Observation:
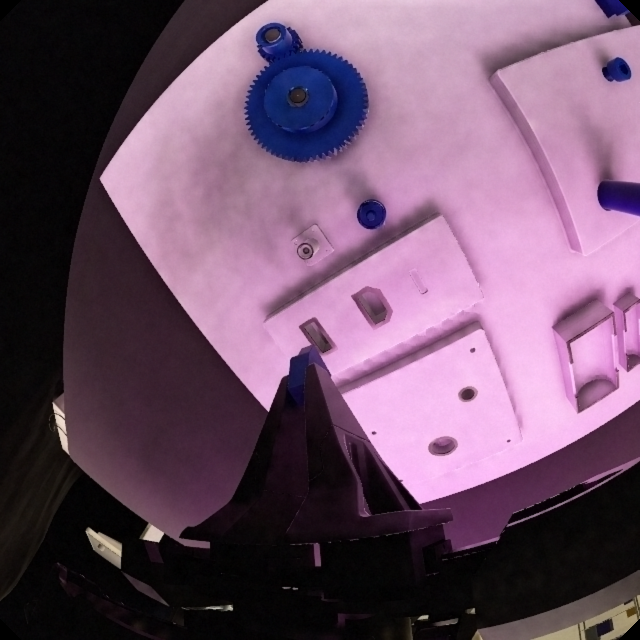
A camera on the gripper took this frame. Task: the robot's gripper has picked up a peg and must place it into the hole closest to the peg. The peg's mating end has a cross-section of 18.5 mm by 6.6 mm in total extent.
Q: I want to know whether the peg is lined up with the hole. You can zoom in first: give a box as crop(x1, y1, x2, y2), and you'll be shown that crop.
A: crop(250, 260, 410, 420)
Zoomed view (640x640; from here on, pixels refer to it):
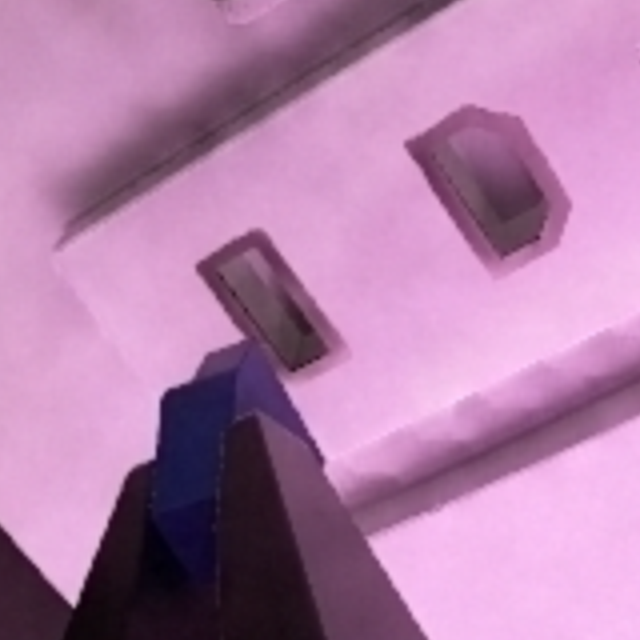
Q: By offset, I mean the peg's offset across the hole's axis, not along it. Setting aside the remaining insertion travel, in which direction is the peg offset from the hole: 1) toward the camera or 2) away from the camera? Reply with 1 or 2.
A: 1
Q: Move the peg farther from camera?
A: Yes
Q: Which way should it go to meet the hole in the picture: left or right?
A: Left
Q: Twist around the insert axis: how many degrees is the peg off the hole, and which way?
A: 7°, clockwise
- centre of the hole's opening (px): [273, 311]
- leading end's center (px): [267, 408]
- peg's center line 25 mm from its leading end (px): [214, 537]
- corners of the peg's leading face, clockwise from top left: [205, 353], [254, 335], [327, 461], [278, 477]
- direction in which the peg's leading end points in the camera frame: [0.20, -0.40, 0.89]
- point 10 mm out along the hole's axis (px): [258, 345]
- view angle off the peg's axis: 34 deg
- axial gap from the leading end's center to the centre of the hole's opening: 32.2 mm
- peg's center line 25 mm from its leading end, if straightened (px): [216, 540]
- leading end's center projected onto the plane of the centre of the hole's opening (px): [314, 286]
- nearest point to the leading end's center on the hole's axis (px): [220, 435]
